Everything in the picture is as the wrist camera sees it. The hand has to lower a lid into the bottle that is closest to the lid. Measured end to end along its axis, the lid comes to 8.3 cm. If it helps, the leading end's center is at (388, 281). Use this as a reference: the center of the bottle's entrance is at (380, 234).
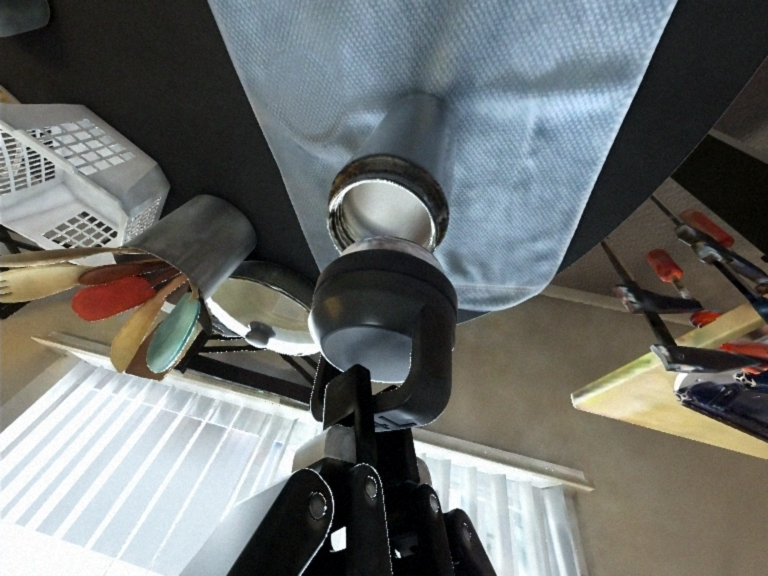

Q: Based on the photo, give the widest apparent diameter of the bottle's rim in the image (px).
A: 109 px

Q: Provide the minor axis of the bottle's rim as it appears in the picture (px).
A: 89 px

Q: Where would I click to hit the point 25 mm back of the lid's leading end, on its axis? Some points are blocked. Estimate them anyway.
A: (384, 313)

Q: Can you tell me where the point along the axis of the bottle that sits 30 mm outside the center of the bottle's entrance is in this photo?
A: (368, 264)

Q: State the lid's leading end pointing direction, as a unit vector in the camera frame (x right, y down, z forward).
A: [0.12, -0.73, 0.67]

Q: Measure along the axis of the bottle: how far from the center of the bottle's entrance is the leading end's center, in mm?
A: 26.7 mm

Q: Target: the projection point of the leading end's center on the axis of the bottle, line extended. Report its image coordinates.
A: (369, 260)

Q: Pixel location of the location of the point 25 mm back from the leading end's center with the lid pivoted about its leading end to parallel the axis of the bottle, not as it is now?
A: (379, 312)

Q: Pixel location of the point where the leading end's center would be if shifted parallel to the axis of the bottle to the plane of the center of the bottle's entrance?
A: (396, 254)

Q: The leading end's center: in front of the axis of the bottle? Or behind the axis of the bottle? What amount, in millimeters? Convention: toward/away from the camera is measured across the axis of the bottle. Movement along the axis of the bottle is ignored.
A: Behind, 11.0 mm

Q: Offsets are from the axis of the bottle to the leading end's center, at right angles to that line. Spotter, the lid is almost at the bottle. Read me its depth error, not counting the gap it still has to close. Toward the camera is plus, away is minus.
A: -11.0 mm

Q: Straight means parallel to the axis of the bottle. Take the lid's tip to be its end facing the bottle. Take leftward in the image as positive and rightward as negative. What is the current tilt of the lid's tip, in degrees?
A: 5°

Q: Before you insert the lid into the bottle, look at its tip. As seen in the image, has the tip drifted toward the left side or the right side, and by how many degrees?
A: The left side, 5 degrees

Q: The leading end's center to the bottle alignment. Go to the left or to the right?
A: Left

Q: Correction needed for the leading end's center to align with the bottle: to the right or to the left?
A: Left
